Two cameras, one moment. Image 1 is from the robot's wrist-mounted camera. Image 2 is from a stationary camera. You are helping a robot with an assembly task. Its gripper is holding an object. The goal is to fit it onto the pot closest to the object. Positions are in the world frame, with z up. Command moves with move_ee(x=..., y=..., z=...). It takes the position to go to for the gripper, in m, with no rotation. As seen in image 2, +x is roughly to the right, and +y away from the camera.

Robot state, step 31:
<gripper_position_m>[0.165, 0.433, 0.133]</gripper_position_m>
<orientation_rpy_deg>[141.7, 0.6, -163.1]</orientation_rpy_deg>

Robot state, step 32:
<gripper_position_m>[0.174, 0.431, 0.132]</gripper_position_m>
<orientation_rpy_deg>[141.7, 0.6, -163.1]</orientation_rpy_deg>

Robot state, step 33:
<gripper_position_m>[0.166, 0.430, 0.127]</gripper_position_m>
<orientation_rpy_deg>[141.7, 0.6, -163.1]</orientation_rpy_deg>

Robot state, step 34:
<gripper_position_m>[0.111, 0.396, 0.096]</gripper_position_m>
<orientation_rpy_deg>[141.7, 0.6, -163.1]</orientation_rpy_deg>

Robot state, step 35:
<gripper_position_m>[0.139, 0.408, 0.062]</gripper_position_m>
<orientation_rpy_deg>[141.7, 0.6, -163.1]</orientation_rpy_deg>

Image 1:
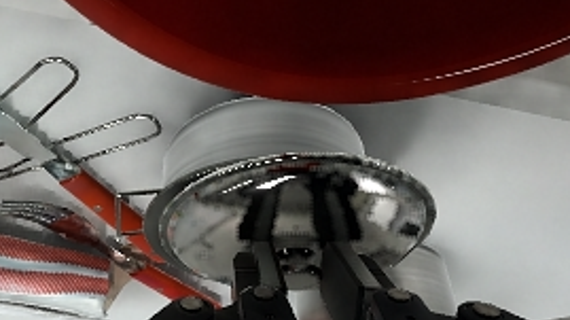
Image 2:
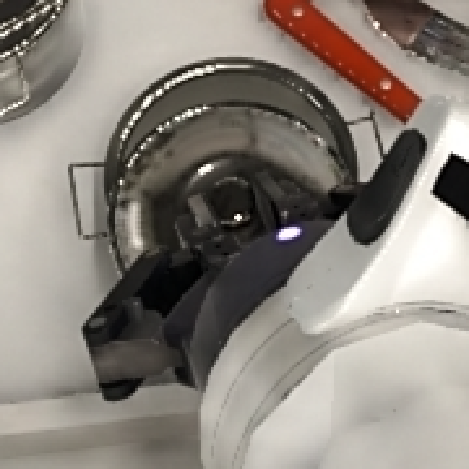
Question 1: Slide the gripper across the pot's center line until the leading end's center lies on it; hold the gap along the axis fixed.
move_ee(x=0.139, y=0.430, z=0.062)

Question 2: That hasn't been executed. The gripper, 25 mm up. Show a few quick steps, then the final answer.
Now at [0.139, 0.408, 0.062]
Move by [0.000, 0.000, 0.025]
x: 0.139 + 0.000 = 0.139
y: 0.408 + 0.000 = 0.408
z: 0.062 + 0.025 = 0.087
=> move_ee(x=0.139, y=0.408, z=0.087)

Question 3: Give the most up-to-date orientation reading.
[141.7, 0.6, -163.1]
